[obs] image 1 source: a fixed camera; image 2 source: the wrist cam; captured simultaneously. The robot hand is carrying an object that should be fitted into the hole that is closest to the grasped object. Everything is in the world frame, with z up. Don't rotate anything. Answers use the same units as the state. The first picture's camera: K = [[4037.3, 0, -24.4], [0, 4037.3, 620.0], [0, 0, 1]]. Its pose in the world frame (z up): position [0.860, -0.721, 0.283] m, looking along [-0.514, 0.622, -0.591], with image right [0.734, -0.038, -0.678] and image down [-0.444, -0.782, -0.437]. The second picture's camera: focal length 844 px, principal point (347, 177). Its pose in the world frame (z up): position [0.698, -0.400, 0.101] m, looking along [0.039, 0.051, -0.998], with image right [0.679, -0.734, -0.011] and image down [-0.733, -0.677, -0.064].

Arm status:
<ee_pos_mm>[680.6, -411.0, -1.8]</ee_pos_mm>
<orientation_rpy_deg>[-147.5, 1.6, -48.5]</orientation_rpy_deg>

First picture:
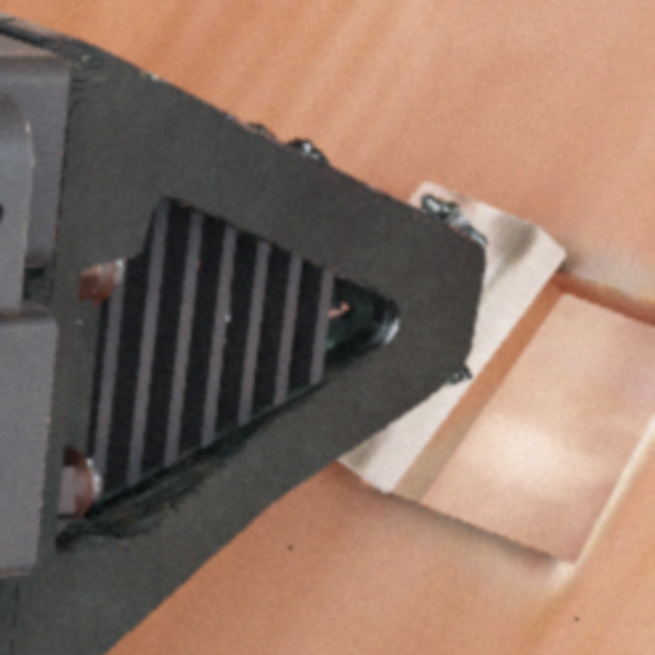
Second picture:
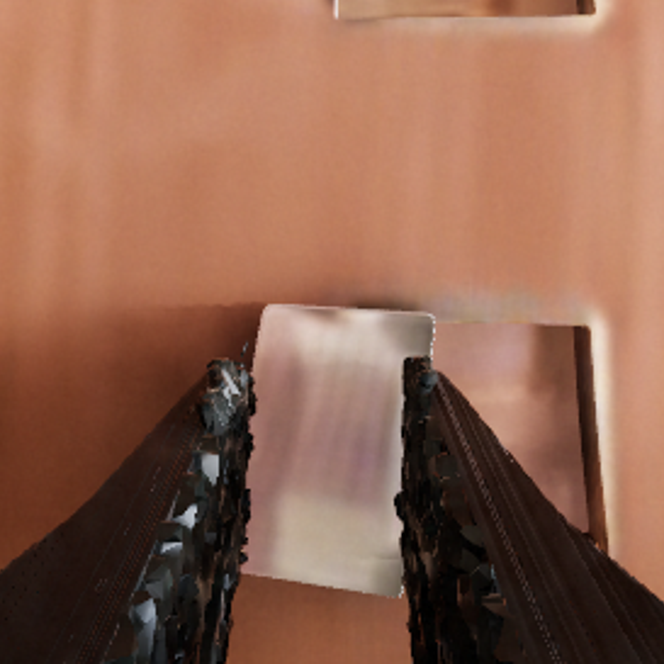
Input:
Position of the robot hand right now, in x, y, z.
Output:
[680.6, -411.0, -1.8]

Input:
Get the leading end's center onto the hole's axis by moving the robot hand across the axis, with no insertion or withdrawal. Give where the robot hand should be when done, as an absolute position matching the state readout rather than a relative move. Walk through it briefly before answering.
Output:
Now at [680.6, -411.0, -1.8]
Move by [11.0, -13.7, 0.0]
x: 680.6 + 11.0 = 691.6
y: -411.0 - 13.7 = -424.7
z: -1.8 + 0.0 = -1.8
=> [691.6, -424.7, -1.8]
